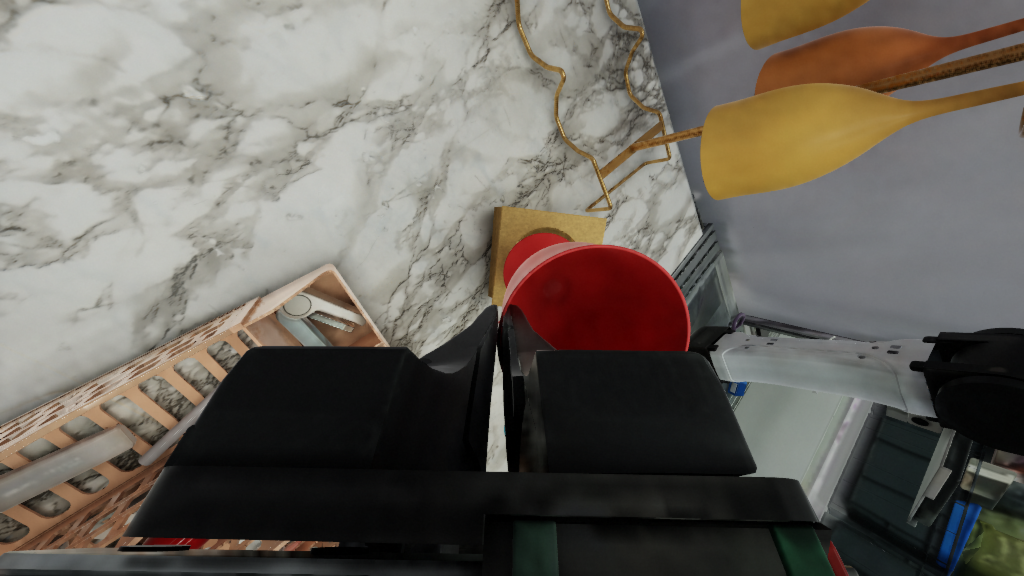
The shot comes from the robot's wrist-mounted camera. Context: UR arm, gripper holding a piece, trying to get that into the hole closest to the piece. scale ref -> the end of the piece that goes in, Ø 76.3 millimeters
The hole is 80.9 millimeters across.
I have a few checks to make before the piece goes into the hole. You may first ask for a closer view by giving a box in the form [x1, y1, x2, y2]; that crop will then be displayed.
[430, 190, 630, 390]
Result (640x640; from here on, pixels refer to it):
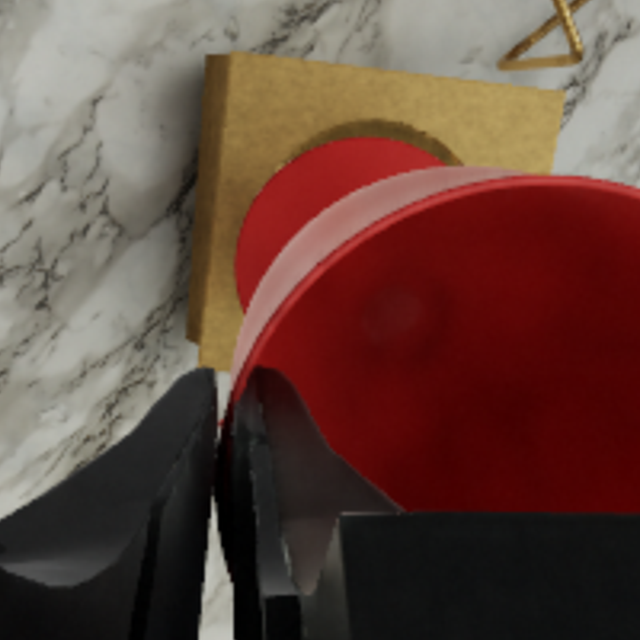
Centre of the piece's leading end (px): [362, 266]
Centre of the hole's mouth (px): [370, 237]
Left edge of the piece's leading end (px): [234, 267]
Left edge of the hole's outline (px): [255, 237]
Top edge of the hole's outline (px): [373, 119]
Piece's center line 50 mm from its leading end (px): [389, 303]
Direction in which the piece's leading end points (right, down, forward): [-0.04, -0.23, 0.97]
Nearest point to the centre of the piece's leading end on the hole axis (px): [394, 264]
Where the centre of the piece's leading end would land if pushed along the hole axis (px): [343, 238]
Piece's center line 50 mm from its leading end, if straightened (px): [388, 302]
